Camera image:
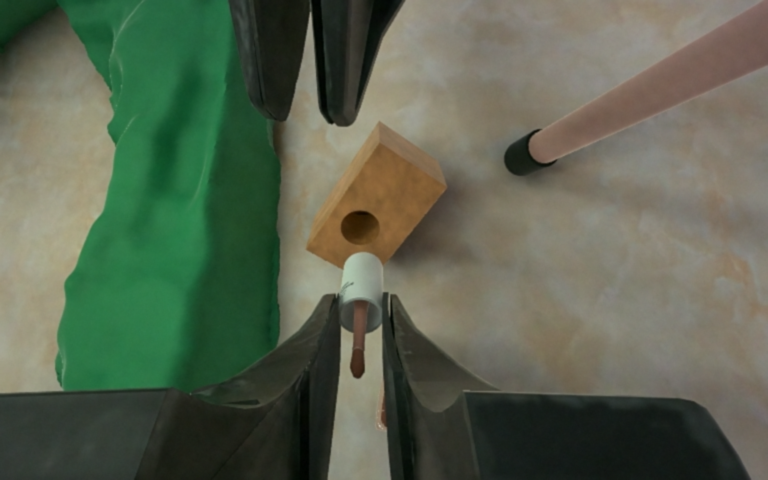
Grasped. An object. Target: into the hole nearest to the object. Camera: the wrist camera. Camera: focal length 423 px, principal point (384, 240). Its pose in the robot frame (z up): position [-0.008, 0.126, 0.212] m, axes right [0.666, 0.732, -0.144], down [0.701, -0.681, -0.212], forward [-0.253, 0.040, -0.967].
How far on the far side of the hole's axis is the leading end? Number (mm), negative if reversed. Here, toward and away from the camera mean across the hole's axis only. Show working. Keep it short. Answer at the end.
Leading end at (363, 268), hole at (360, 228)
Gap along the axis ≈ 24.8 mm
Pushed straight in, it lands at (365, 237)
Its miss has a component of 9.0 px away from the camera
Scale that way ≈ 1.96 px/mm
Offset = 9.0 / 1.96 = 4.6 mm
So: 4.6
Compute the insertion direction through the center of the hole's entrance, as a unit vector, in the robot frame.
[-0.58, 0.36, -0.73]
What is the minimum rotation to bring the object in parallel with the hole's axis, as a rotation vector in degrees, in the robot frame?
[2, 2, 0]
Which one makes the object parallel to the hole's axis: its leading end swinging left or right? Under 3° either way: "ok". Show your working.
Leading end at (363, 268)
50 mm back along its center line: (358, 355)
If it were straight, that would be at (358, 362)
The difference has a component of 1.2 px left
At about 3.4 px/mm, that's 1.2 / 3.4 = 0.4 mm
Its back end leans asin(0.4 / 50) = 0° that way
So: ok
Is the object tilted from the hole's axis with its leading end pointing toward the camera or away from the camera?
away
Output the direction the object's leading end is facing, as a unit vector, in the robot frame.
[-0.55, 0.33, -0.77]
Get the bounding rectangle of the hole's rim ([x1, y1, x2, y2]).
[340, 210, 379, 245]
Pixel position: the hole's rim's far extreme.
(359, 245)
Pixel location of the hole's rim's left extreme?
(340, 227)
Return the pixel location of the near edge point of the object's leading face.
(364, 251)
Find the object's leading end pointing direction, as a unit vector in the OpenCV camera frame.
[-0.01, -0.45, 0.89]
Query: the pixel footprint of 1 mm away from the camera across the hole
2.0
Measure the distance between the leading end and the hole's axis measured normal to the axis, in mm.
5.2 mm
